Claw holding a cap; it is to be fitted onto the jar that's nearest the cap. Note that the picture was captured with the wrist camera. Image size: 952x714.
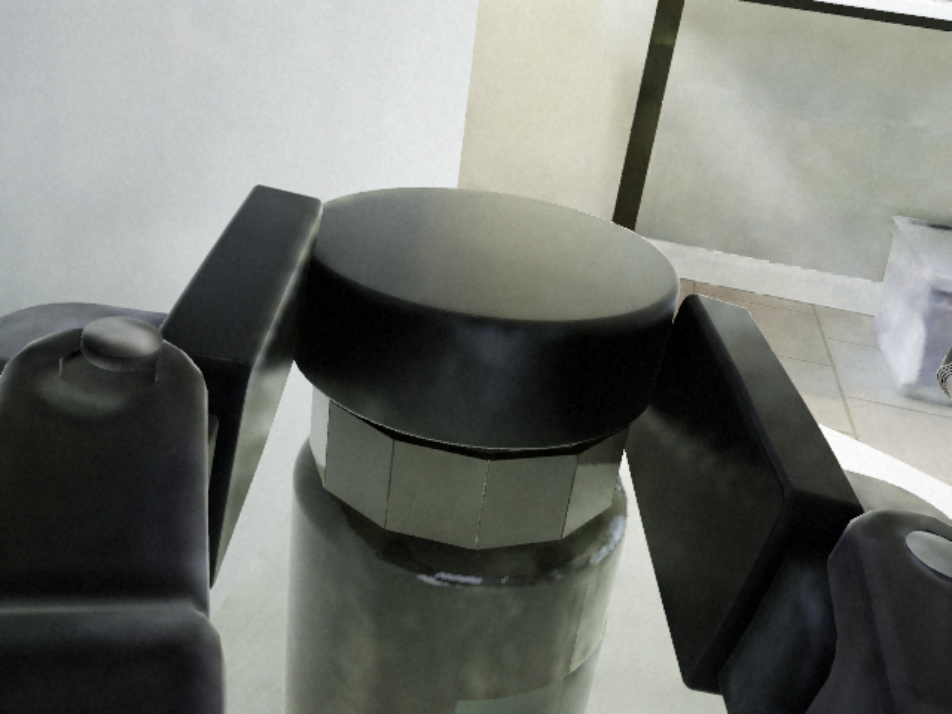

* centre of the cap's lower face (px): x=473, y=353
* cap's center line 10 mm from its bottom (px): x=483, y=277
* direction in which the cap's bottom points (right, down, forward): [-0.12, 0.89, 0.44]
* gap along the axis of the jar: 1.5 mm
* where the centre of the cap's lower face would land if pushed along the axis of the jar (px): x=471, y=365
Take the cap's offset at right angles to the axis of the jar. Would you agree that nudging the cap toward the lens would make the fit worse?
No
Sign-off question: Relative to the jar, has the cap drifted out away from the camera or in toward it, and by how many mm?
Out away from the camera, 2.1 mm
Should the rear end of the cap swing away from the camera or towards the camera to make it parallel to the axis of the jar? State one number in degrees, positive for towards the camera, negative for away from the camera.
-1
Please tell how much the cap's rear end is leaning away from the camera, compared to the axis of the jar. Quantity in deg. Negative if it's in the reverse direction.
-1
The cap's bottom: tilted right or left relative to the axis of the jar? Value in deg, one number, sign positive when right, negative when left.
+1
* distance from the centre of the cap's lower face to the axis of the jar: 2.2 mm
